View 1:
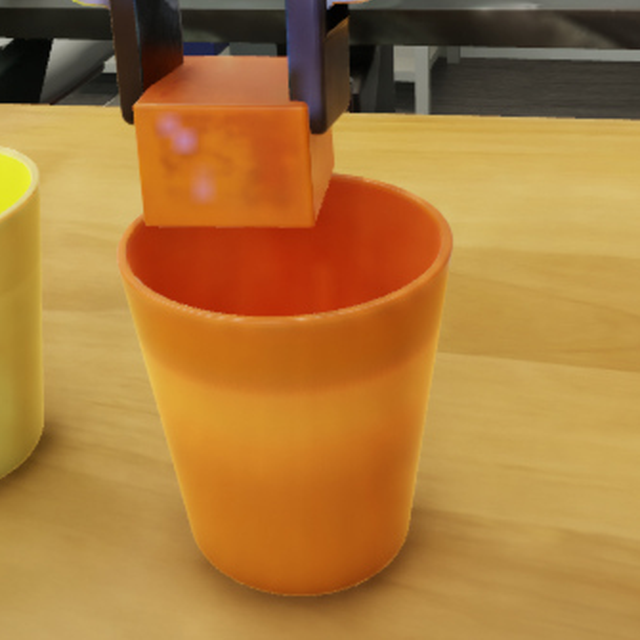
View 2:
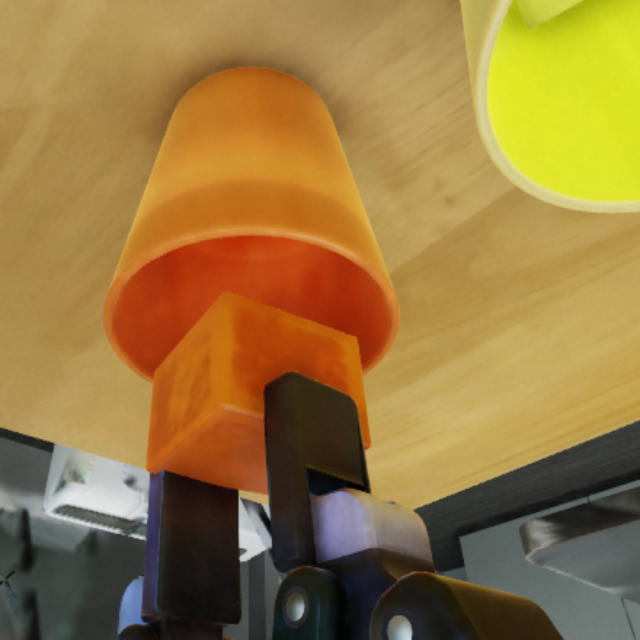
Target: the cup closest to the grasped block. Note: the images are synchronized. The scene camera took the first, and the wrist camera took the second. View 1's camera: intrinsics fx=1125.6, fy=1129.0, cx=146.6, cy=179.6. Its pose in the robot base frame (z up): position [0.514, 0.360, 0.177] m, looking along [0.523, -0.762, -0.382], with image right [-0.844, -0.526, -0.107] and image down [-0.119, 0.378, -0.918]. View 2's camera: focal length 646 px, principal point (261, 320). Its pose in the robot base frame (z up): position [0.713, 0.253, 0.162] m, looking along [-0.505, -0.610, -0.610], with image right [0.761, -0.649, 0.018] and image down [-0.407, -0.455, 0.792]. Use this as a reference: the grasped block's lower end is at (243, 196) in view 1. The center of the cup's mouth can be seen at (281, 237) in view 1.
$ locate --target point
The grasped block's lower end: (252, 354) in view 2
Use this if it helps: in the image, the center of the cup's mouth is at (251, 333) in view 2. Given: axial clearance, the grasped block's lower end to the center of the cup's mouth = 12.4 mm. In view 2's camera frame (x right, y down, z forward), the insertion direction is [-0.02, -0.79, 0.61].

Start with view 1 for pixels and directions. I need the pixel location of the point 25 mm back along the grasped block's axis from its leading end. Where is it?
(235, 90)
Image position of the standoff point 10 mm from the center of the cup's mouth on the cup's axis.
(278, 198)
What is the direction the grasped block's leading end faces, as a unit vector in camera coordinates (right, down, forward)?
[0.10, 0.93, 0.36]
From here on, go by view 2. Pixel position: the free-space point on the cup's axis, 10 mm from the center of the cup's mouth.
(252, 365)
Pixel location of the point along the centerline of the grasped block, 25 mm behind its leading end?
(256, 449)
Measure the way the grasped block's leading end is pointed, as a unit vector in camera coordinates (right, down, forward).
[-0.04, -0.80, 0.60]
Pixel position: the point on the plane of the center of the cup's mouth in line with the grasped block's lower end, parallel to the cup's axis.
(251, 313)
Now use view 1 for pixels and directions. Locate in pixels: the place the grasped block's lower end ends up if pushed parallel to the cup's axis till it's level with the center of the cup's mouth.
(247, 245)
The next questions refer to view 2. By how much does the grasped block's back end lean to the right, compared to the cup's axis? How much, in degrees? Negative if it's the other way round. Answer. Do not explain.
1
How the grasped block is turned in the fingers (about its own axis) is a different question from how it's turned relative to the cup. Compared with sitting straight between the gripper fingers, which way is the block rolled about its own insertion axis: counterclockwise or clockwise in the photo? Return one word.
counterclockwise
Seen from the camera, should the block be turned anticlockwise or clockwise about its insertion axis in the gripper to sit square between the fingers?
Clockwise
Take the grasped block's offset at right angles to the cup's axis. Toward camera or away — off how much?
8 mm toward the camera.
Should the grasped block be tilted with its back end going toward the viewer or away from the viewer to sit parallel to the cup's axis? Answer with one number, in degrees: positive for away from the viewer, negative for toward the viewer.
-1
